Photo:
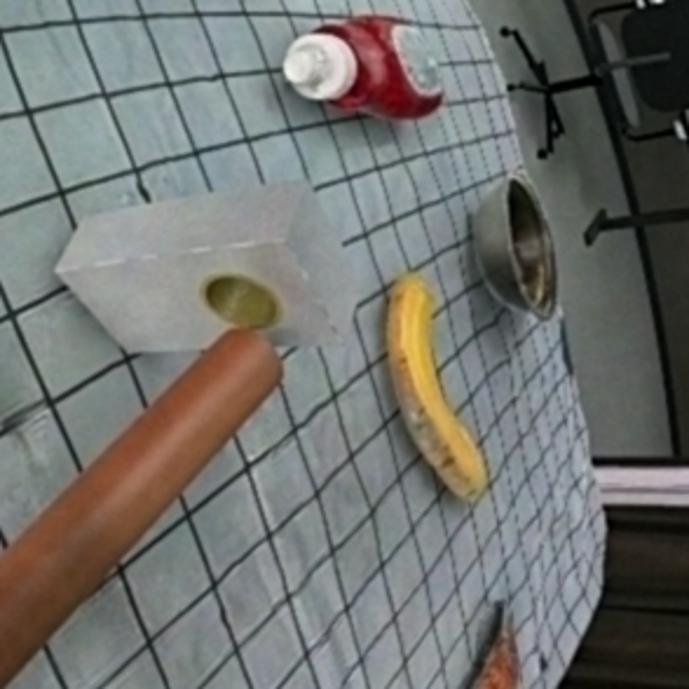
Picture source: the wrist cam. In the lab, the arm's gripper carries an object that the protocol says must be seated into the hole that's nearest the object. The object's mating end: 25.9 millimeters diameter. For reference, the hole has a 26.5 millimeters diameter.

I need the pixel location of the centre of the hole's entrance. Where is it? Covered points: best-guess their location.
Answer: (240, 302)
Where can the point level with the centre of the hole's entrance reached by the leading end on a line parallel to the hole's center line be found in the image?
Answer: (268, 313)
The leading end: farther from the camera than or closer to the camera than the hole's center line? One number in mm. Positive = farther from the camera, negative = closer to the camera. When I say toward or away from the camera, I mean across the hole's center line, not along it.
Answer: 0.7
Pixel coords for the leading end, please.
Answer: (252, 357)
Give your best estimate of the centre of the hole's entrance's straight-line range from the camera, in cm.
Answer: 28.4 cm
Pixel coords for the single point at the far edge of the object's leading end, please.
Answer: (241, 379)
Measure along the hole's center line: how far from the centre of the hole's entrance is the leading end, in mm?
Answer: 19.8 mm
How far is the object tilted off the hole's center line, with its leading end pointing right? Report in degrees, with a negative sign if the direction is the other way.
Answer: 18
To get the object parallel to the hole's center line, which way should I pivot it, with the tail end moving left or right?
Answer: right
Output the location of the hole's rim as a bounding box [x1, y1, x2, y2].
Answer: [205, 277, 276, 325]
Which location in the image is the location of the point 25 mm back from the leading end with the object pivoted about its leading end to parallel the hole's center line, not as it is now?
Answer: (230, 417)
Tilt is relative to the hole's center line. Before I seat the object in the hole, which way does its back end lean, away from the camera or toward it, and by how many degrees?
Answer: Toward the camera, by 10 degrees.
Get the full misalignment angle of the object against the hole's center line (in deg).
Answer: 21
